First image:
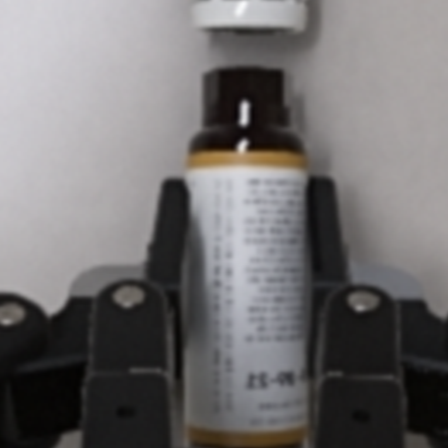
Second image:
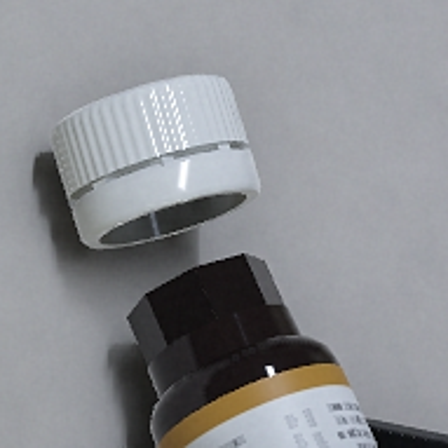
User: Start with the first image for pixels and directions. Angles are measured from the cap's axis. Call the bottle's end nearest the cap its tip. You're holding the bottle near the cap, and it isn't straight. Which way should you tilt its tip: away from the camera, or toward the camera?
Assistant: toward
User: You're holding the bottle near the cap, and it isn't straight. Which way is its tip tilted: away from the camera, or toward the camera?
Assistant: away
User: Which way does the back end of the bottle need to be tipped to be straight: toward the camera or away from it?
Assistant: The back end needs to be tipped away from the camera.
